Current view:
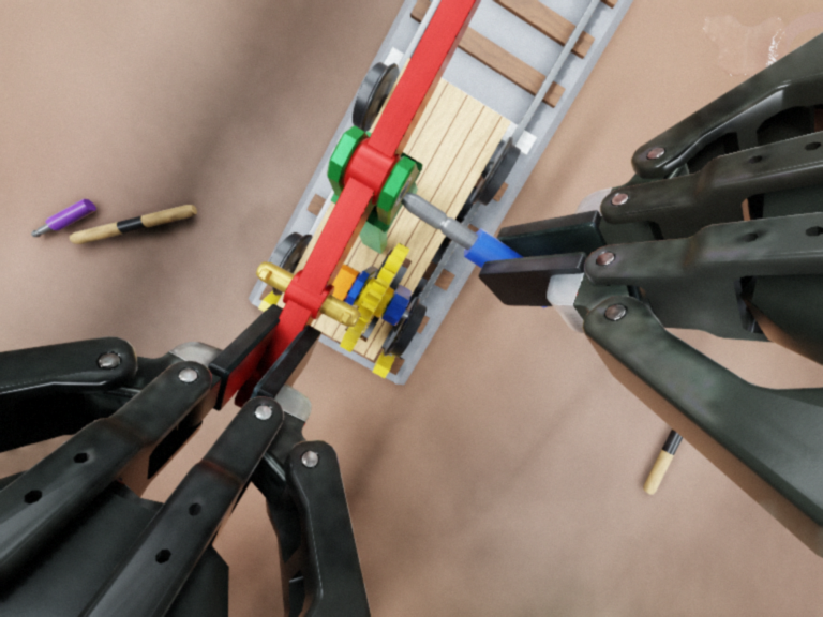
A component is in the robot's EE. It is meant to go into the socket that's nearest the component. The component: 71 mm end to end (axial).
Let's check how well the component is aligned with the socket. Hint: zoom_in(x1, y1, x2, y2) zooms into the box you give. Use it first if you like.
zoom_in(370, 150, 490, 270)
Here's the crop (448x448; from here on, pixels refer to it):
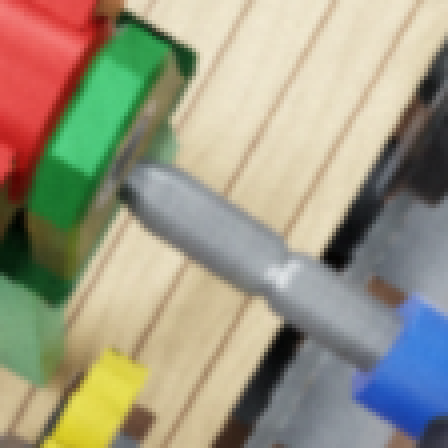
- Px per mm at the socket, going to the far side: 1.0
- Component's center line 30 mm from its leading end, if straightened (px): (384, 327)
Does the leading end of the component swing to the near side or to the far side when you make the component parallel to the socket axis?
Far side
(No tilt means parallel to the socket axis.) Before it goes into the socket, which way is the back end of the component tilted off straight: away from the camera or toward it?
The back end is tilted 5.2° away from the camera.
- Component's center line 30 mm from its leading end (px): (372, 337)
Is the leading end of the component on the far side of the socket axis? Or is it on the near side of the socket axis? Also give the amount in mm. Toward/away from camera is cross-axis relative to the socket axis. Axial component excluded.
Can't tell exactly from this view: probably between 9.0 mm to the near side and 8.0 mm to the far side. I'd look again from closer, or from another side.
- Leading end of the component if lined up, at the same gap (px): (136, 160)
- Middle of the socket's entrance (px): (125, 153)
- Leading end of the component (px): (127, 175)
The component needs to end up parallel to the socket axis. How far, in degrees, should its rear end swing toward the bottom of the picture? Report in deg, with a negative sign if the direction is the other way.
-2.8
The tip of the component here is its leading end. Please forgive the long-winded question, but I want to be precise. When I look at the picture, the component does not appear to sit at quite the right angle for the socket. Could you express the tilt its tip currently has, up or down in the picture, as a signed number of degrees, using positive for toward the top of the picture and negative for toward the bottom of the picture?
+2.8°
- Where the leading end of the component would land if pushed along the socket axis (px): (116, 169)
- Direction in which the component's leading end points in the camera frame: [-0.84, -0.51, -0.18]
